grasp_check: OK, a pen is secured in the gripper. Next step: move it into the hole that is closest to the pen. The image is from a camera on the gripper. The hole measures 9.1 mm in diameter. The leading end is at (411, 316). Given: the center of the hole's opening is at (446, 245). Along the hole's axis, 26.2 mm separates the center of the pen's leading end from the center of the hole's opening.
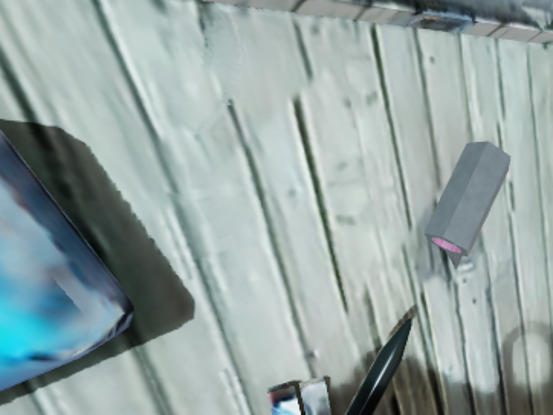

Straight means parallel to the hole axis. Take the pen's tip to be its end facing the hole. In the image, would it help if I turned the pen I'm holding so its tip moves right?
No
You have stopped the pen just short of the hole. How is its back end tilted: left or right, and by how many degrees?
Left, 3°
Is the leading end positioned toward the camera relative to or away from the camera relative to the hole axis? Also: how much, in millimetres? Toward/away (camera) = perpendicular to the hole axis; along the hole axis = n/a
Hard to tell from this view: probably between 11 mm toward and 1 mm toward. A closer look or another angle would help.
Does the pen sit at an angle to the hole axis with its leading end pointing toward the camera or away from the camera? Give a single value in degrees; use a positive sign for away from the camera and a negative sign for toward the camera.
5
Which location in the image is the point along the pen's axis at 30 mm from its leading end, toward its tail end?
(365, 401)
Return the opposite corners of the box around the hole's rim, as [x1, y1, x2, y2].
[433, 238, 459, 251]
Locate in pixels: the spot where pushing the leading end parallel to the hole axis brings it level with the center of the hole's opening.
(446, 243)
